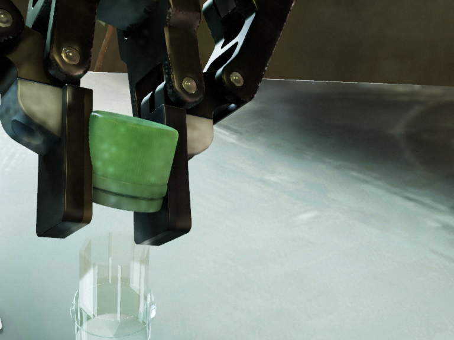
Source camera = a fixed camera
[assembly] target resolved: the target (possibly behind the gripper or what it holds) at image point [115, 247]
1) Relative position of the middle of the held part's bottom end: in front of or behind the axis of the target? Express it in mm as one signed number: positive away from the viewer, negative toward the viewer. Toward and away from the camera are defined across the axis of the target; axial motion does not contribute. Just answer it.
-3.1
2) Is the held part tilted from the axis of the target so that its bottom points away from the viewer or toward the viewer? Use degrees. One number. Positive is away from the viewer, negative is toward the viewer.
-16
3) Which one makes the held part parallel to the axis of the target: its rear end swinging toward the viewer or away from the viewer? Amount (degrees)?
Toward, 16 degrees
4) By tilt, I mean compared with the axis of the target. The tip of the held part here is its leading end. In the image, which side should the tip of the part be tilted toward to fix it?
Right
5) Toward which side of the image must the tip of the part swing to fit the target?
Right
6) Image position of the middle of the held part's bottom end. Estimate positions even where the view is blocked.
[116, 199]
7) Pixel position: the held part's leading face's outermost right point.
[160, 208]
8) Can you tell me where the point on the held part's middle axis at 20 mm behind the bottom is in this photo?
[133, 130]
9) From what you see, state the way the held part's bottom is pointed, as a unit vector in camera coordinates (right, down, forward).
[-0.24, 0.96, 0.11]
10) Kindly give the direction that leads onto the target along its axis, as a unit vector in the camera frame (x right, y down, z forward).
[-0.09, 0.91, 0.42]
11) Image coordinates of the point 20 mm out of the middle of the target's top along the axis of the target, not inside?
[116, 186]
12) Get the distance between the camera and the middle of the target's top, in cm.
19.3 cm
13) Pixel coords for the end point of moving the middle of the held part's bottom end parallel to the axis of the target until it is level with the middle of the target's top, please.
[115, 253]
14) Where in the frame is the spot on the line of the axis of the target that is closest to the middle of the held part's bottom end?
[116, 194]
